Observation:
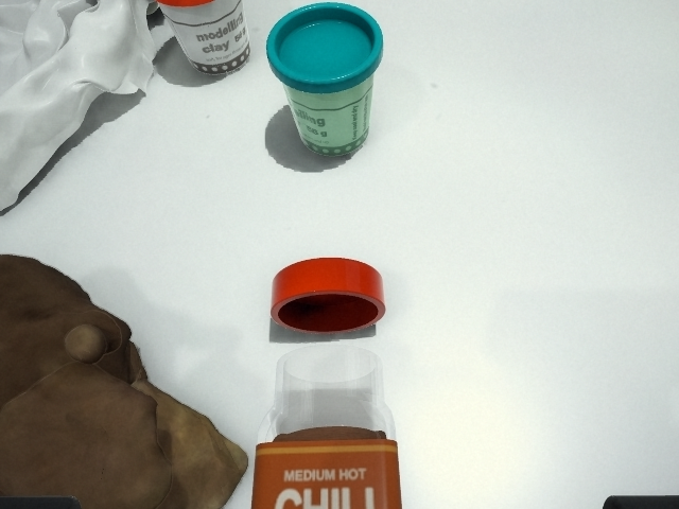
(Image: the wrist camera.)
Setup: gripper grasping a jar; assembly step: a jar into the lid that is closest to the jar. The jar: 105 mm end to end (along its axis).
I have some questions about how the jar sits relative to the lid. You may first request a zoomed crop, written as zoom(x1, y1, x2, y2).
zoom(230, 180, 540, 490)
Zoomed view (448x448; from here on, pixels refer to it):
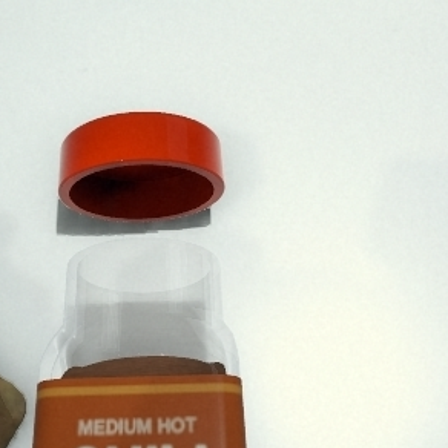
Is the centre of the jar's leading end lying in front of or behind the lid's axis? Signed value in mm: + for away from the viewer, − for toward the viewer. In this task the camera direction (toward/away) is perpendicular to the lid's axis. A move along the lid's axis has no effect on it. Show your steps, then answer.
Leading end at [143, 267], lid at [141, 193]
Gap along the axis ≈ 20.7 mm
Pushed straight in, it lands at [142, 189]
Its miss has a component of 3.8 px toward the viewer
Scale that way ≈ 1.39 px/mm
Offset = 3.8 / 1.39 = 2.7 mm
Final answer: -2.7
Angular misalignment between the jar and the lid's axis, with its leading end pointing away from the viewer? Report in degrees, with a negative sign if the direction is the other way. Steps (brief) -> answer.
If it were straight, the jar would be seen about 75° from end-on
It's seen about 69° from end-on
Its tail end leans 75 - 69 = 6° toward the viewer, so its leading end points away from the viewer
Final answer: 6
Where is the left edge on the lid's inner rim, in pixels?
[68, 195]
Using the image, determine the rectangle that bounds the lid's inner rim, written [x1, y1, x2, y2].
[68, 164, 214, 217]
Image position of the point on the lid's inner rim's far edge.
[142, 217]
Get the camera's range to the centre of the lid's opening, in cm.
19.1 cm
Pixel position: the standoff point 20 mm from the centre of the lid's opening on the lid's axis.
[143, 268]
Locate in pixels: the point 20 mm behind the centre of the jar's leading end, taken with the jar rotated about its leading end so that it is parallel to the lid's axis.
[145, 352]
